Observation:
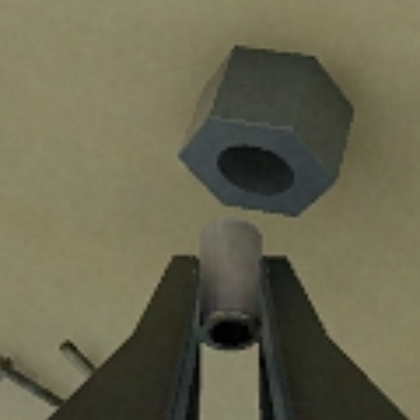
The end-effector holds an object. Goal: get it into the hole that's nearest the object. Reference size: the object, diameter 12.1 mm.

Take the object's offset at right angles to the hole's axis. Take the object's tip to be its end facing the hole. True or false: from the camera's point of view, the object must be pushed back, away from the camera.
False

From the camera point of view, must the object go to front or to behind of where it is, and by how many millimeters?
To front, 5.7 mm

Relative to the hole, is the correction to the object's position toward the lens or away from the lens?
Toward the lens

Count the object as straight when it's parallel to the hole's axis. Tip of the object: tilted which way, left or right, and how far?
13° to the left

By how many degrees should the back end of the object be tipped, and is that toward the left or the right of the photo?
13°, toward the left.

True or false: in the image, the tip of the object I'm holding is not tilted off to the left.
False

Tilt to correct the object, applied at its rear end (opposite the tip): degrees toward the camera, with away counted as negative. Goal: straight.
-12°
